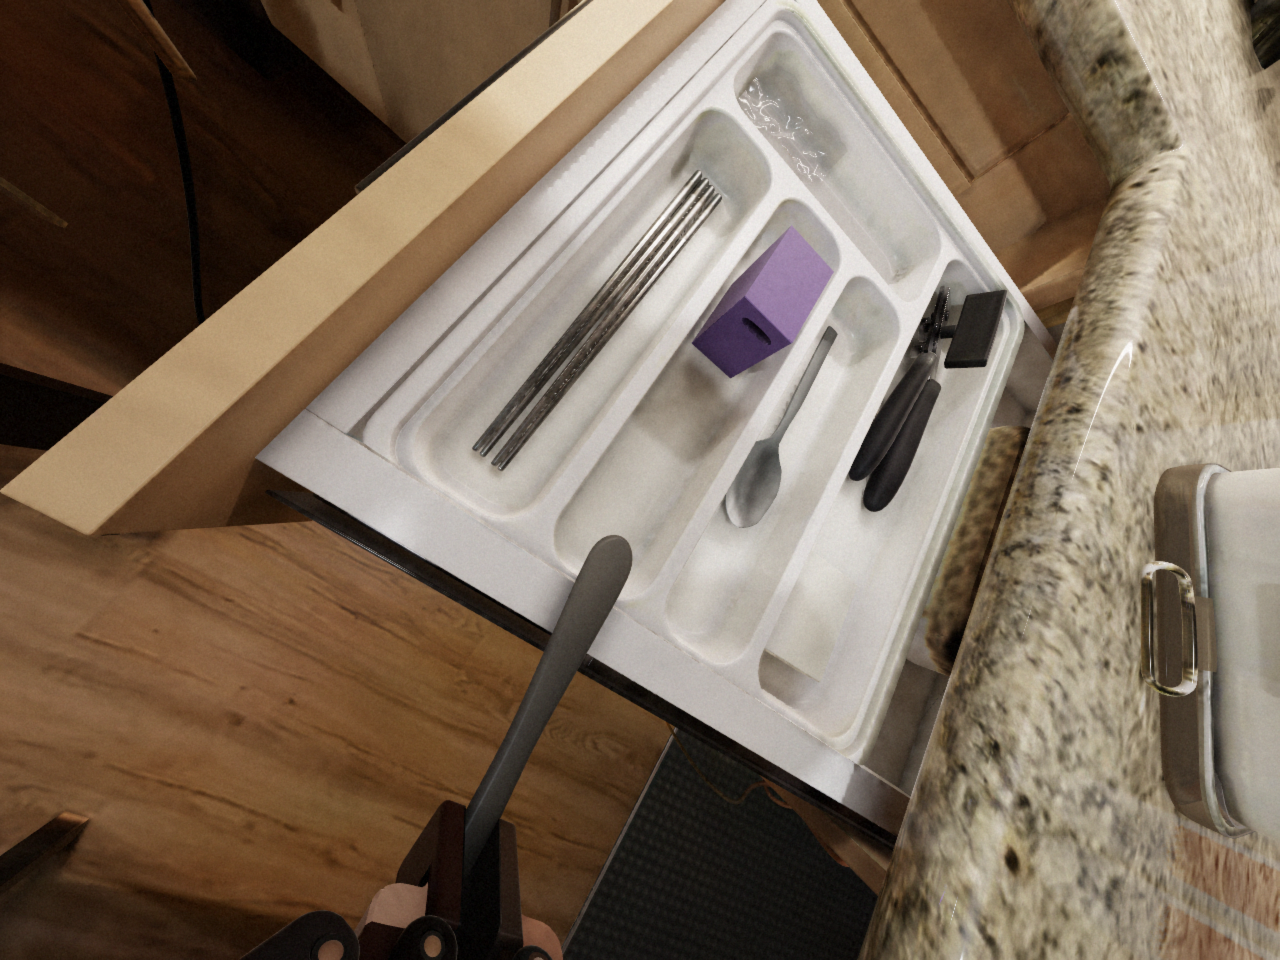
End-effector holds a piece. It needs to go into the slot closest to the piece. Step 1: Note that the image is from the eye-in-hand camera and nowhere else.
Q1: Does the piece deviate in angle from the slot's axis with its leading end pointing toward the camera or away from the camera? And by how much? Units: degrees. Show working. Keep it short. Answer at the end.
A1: If it were straight, the piece would be seen about 84° from end-on
It's seen about 72° from end-on
Its rear end leans 84 - 72 = 12° toward the camera, so its leading end points away from the camera
So: Away, 12°

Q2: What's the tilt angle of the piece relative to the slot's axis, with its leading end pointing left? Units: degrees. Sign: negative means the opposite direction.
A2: 5

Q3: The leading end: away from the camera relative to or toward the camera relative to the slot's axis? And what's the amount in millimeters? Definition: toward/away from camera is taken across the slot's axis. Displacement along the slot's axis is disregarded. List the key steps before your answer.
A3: Leading end at [622, 537], slot at [756, 331]
Gap along the axis ≈ 130.6 mm
Pushed straight in, it lands at [756, 325]
Its miss has a component of 5.3 px toward the camera
Scale that way ≈ 1.43 px/mm
Offset = 5.3 / 1.43 = 3.7 mm
So: Toward, 3.7 mm

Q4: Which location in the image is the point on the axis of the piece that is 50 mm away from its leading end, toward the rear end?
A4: [562, 652]

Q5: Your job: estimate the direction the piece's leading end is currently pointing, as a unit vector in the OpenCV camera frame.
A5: [0.42, -0.78, 0.46]

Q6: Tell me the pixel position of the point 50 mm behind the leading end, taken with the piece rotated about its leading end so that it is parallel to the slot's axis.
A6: [555, 644]

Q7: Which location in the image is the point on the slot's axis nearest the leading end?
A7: [625, 540]
